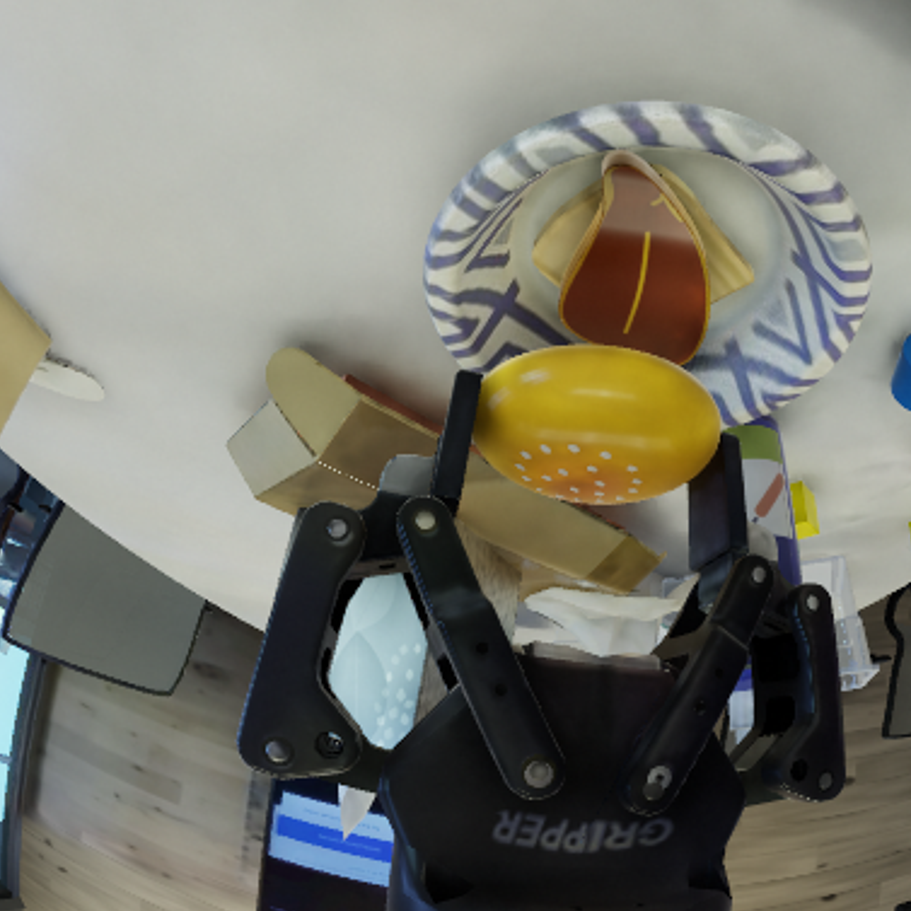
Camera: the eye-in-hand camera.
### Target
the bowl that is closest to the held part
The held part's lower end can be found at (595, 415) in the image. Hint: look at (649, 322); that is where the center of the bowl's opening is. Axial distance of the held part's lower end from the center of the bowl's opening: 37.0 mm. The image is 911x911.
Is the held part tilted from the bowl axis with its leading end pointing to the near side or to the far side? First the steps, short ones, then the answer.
Leading end at (595, 415)
20 mm back along its center line: (590, 479)
If it were straight, that would be at (592, 477)
The difference has a component of 2.0 px to the far side
At about 1.71 px/mm, that's 2.0 / 1.71 = 1.2 mm
Its rear end leans asin(1.2 / 20) = 3° that way, so its leading end points to the near side
Answer: Near side
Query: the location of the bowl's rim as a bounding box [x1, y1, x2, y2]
[453, 146, 842, 428]
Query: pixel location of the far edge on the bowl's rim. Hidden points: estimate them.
(644, 429)
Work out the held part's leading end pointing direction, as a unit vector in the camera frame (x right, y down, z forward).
[0.11, -0.87, 0.48]
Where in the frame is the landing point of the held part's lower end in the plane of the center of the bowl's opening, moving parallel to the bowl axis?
(597, 322)
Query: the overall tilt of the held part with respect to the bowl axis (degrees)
4°
